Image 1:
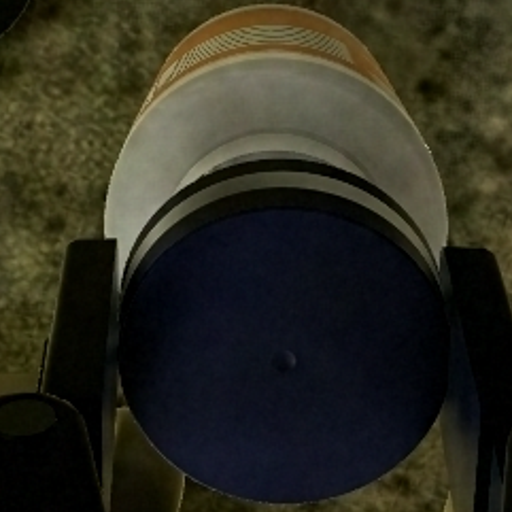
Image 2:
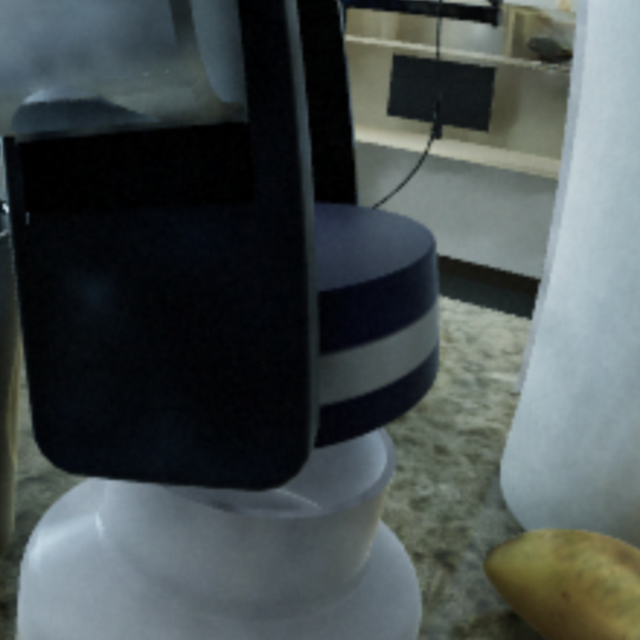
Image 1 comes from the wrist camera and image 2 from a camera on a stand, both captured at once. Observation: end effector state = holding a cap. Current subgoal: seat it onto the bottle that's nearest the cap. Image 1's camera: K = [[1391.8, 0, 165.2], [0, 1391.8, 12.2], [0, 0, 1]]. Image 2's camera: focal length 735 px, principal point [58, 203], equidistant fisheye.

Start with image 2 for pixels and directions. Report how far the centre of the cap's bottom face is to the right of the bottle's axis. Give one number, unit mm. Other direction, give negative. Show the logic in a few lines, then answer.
Leading end at [247, 362], bottle at [257, 432]
Gap along the axis ≈ 8.1 mm
Pushed straight on, it lands at [235, 429]
Its miss has a component of 21.4 px to the left
Scale that way ≈ 9.03 px/mm
Offset = 21.4 / 9.03 = 2.4 mm
Final answer: -2.4
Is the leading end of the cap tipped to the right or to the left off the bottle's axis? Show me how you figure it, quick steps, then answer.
Leading end at [247, 362]
10 mm back along its center line: [244, 272]
If it were straight, that would be at [261, 273]
The difference has a component of 17.1 px to the left
At about 9.77 px/mm, that's 17.1 / 9.77 = 1.8 mm
Its tail end leans asin(1.8 / 10) = 10° that way, so its leading end points to the right
Final answer: right
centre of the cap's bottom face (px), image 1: [280, 306]
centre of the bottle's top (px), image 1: [276, 269]
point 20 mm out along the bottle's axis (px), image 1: [278, 318]
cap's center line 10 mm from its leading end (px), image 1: [283, 346]
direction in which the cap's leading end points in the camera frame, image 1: [0.04, -0.28, 0.96]
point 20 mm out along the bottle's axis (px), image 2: [286, 258]
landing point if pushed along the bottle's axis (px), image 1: [279, 286]
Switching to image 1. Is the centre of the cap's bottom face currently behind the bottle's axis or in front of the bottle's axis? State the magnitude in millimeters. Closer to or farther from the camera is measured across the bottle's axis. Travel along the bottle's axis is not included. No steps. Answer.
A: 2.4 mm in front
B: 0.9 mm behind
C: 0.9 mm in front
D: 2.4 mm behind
D
